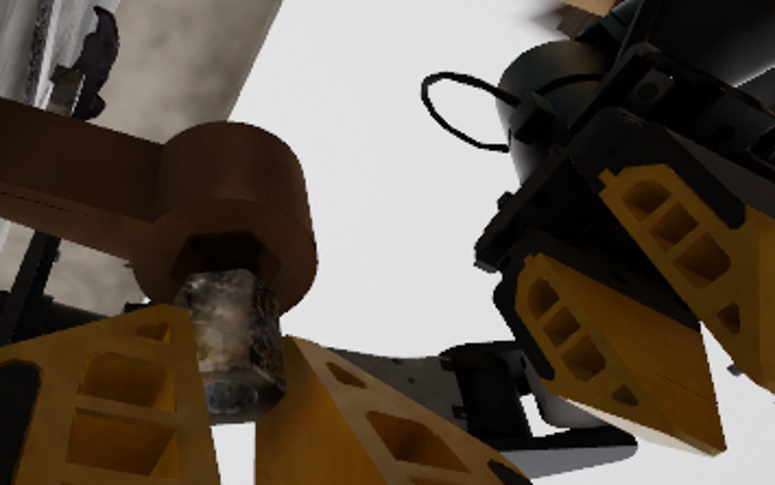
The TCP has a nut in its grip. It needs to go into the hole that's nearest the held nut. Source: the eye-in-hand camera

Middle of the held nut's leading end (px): (224,302)
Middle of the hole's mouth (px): (225,269)
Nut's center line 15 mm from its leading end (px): (225,377)
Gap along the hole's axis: 2.5 mm
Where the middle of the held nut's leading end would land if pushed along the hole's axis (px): (224,291)
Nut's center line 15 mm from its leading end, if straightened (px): (223,373)
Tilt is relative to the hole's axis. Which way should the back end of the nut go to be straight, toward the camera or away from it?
Toward the camera, by 4°.
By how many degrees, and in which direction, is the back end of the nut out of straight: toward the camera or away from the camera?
4°, away from the camera
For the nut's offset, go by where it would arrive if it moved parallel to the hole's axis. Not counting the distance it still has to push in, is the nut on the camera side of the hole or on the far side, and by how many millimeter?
On the far side, 5.7 mm.
